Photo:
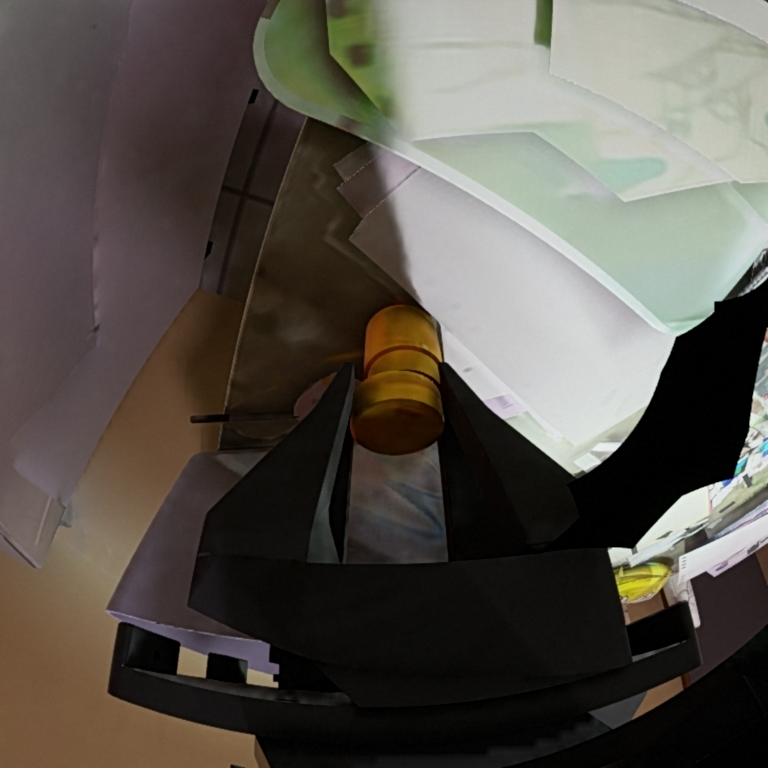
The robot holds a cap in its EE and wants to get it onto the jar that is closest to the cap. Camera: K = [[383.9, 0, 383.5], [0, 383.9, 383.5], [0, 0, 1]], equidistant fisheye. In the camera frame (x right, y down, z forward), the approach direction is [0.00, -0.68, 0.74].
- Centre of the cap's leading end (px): [396, 402]
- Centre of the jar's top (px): [405, 398]
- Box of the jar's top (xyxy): [367, 369, 443, 423]
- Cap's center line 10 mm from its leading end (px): [397, 427]
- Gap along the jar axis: 1.2 mm
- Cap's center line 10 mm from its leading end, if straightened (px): [397, 426]
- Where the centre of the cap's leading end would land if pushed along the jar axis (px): [396, 400]
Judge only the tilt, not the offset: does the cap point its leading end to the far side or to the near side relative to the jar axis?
Near side
